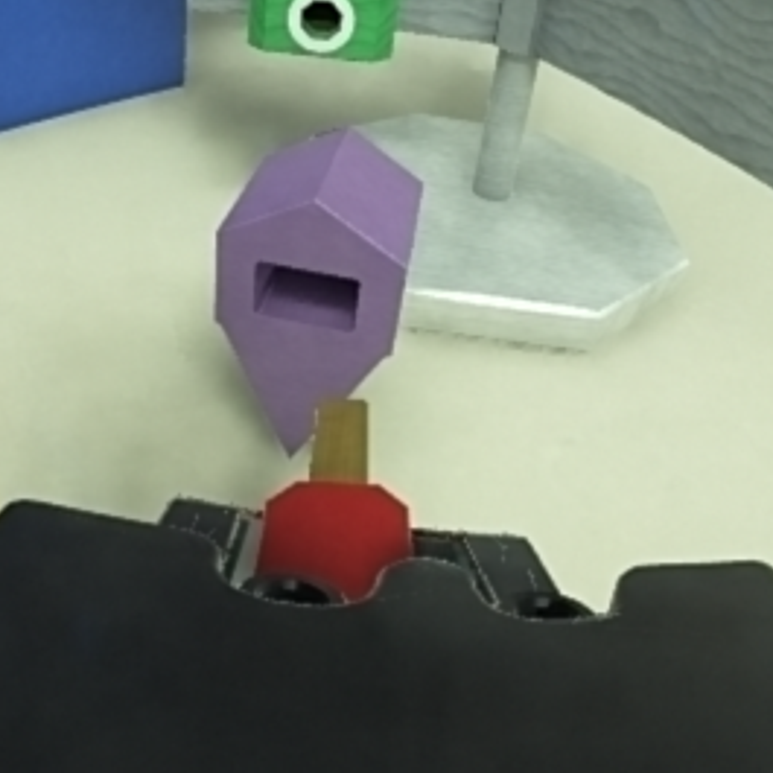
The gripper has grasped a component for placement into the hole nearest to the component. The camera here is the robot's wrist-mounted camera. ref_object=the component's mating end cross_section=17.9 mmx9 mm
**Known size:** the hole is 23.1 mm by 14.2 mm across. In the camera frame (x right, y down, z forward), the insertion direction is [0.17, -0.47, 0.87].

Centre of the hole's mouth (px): (305, 297)
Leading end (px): (343, 401)
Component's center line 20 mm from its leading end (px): (339, 469)
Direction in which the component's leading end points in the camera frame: [0.03, -0.32, 0.95]
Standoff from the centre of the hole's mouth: 3.35 cm
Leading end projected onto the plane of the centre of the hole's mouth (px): (370, 298)
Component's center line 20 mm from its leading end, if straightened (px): (321, 483)
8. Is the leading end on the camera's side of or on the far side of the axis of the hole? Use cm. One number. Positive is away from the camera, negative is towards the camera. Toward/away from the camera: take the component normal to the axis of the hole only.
-0.49
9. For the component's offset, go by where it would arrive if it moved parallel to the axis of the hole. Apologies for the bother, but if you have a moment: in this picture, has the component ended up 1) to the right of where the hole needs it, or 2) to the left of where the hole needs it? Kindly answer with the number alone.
1
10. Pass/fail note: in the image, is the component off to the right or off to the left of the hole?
Off to the right
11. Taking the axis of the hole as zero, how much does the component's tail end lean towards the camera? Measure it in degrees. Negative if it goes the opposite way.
11
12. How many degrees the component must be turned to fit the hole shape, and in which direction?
6° clockwise
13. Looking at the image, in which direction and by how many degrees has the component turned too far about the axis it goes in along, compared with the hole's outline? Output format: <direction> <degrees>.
counterclockwise 6
